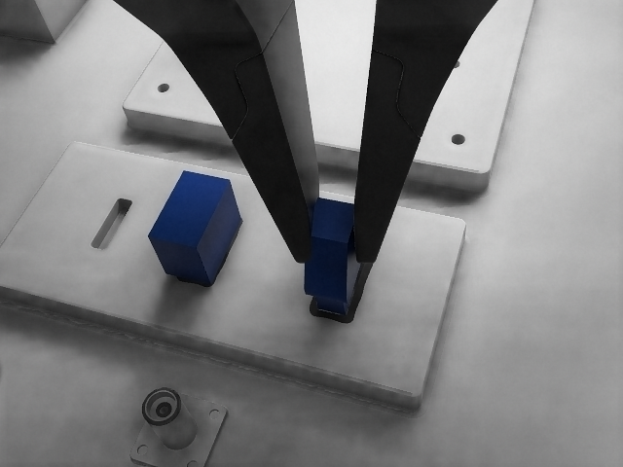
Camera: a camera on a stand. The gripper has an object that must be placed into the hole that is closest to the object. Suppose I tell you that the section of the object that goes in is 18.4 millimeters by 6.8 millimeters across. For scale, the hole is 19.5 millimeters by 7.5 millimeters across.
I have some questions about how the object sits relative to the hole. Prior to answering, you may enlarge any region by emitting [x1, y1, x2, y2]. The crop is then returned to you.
[240, 130, 450, 340]
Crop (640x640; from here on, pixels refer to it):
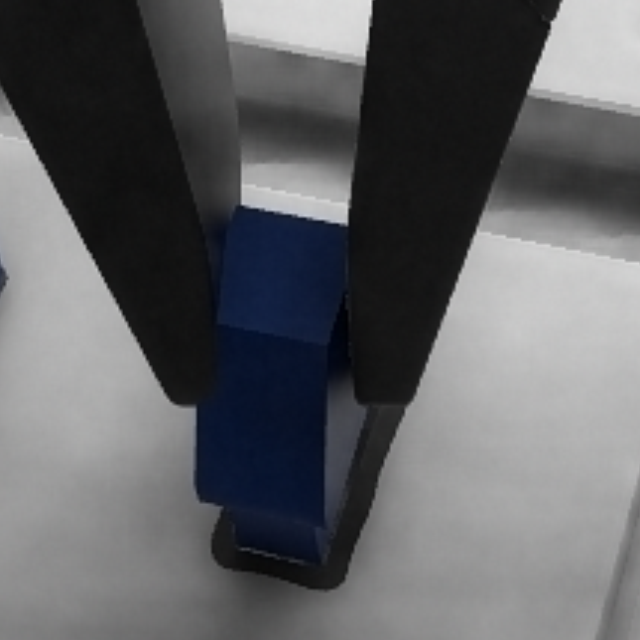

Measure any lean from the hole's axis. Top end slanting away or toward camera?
toward

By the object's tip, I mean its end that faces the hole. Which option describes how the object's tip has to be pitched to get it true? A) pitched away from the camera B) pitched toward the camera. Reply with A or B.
B

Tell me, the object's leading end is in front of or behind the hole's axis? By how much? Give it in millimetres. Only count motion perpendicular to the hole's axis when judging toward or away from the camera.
in front, 0.2 mm

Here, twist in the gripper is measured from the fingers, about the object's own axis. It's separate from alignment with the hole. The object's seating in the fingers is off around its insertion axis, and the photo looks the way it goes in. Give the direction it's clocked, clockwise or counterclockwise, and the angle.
clockwise, 12°

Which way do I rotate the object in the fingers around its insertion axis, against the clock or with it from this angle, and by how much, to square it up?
Against the clock, 12°

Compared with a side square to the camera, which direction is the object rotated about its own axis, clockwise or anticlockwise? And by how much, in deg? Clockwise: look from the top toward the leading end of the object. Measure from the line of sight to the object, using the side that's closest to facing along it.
clockwise, 24°

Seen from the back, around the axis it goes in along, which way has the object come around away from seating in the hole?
Counterclockwise

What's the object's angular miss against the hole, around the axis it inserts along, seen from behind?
2 degrees counterclockwise
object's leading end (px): (310, 452)
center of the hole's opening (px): (314, 455)
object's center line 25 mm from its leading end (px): (282, 284)
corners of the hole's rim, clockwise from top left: (306, 347), (394, 367), (323, 570), (231, 547)
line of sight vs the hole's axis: 32°
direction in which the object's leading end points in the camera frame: [0.11, 0.52, 0.85]

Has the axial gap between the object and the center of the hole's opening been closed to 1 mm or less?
yes
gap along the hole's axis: 0.8 mm
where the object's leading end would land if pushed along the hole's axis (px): (311, 457)
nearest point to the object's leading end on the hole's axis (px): (314, 449)
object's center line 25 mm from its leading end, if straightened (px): (287, 261)
